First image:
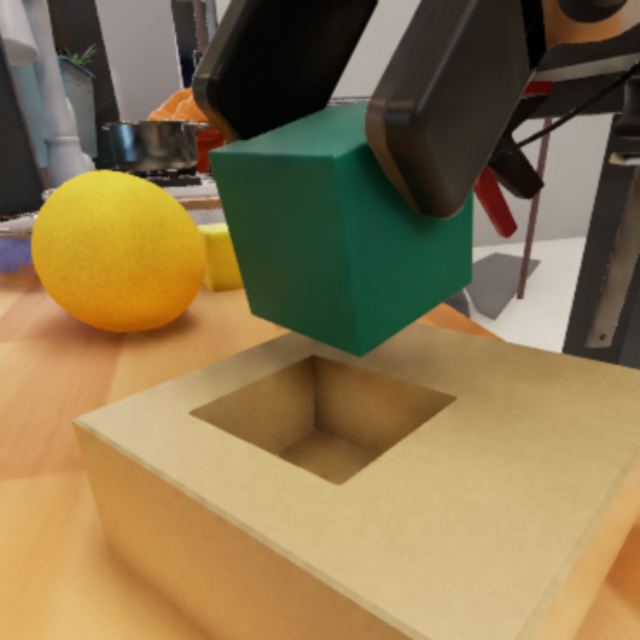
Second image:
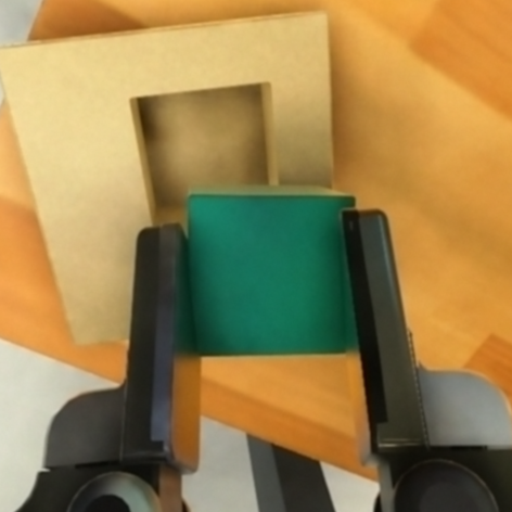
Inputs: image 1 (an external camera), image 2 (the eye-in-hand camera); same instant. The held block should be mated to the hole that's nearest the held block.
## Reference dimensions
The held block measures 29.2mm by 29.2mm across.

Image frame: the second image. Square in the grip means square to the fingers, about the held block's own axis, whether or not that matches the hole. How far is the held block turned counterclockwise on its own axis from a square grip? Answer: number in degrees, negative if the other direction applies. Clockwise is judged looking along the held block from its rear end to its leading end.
-6
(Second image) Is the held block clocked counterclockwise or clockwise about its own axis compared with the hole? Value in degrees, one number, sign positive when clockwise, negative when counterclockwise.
8
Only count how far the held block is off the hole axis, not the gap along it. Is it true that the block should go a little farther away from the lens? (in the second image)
No
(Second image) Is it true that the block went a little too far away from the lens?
Yes
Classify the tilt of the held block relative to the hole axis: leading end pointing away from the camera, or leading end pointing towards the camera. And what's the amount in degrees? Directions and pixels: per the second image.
away, 13°
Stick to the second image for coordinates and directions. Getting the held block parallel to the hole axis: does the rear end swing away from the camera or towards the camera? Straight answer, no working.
away
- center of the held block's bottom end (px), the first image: [357, 300]
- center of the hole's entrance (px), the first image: [323, 405]
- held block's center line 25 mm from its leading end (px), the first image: [338, 154]
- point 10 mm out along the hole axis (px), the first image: [322, 347]
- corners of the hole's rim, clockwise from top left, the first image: [186, 412], [313, 354], [459, 397], [339, 486]
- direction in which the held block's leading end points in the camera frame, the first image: [0.19, 0.78, 0.60]
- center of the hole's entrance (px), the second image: [209, 159]
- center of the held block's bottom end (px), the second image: [253, 248]
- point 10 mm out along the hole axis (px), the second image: [211, 170]
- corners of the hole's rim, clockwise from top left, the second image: [128, 97], [271, 81], [280, 214], [153, 231]
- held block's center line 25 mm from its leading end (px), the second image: [268, 273]
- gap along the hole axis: 11.8 mm
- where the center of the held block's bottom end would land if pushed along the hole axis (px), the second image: [247, 230]
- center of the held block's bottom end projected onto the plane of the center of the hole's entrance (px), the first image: [356, 359]
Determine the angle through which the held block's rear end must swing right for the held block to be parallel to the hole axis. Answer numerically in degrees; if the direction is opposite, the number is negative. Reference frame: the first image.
8
